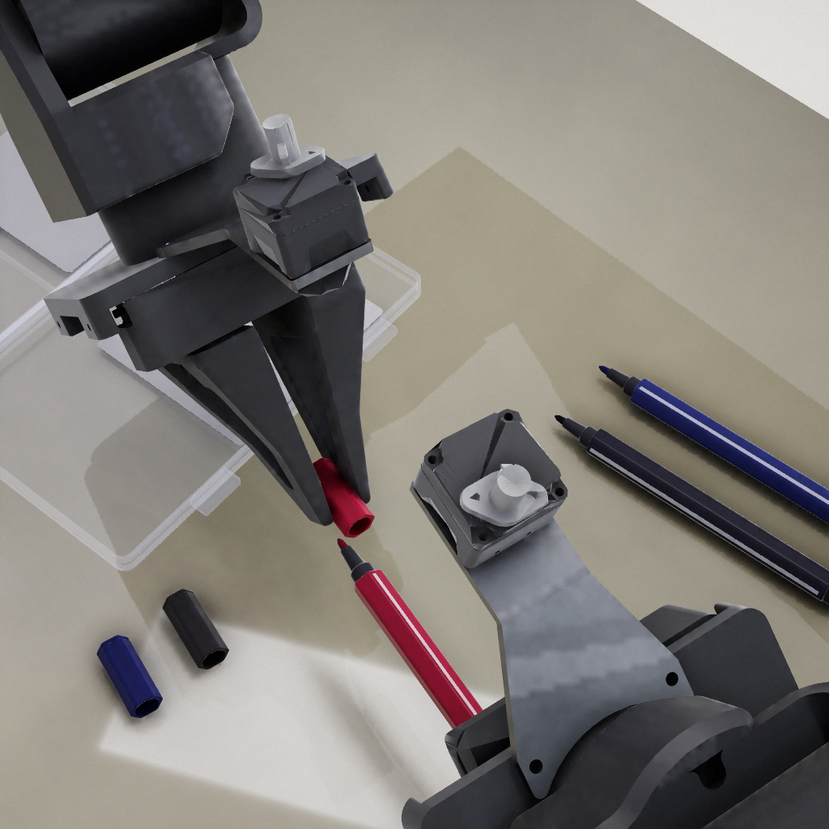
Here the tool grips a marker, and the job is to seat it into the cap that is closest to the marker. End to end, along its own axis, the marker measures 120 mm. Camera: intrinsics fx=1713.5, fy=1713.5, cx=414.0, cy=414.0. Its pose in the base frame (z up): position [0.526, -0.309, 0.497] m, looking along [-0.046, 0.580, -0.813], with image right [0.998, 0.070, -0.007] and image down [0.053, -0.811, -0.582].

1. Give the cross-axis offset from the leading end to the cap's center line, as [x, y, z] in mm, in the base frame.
[7.2, 5.7, -3.3]
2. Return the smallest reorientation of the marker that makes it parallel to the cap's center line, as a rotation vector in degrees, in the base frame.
[-1, -1, 1]
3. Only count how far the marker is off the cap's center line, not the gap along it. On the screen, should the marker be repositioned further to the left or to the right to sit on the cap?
It should be repositioned further to the right.
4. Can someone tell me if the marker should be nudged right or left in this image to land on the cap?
It should be nudged right.
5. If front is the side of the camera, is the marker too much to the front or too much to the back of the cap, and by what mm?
Too much to the front, 5.8 mm.
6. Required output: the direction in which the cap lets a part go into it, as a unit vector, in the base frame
[-0.62, 0.79, 0.03]
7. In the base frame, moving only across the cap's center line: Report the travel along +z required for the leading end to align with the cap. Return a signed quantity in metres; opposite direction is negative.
-0.0033
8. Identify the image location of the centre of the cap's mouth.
(359, 526)
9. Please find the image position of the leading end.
(337, 538)
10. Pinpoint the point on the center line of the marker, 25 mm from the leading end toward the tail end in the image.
(380, 597)
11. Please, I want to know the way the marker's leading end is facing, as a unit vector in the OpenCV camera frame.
[-0.55, -0.70, 0.46]
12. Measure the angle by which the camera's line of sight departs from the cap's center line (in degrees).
64.2
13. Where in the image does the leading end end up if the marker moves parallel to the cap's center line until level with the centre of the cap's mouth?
(335, 535)
